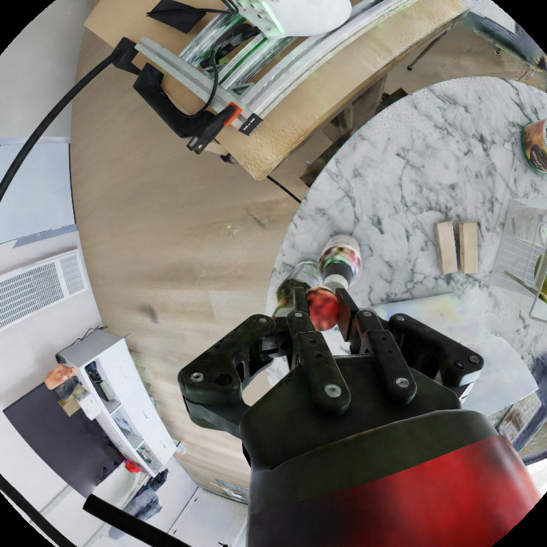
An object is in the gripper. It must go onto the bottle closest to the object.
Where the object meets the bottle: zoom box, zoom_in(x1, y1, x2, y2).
zoom_in(270, 240, 370, 340)
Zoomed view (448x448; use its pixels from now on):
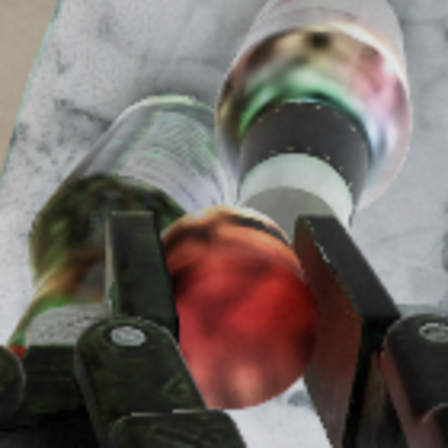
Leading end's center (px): (219, 277)
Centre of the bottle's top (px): (286, 243)
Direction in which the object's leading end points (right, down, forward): [0.02, -0.31, 0.95]
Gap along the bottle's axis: 22 mm
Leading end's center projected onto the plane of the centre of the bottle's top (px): (237, 227)

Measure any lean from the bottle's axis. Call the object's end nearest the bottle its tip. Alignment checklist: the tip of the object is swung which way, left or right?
left

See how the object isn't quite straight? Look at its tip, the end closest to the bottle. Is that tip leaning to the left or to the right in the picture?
Left

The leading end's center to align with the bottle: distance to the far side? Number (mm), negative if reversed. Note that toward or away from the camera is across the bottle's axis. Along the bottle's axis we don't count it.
0
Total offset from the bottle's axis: 9 mm
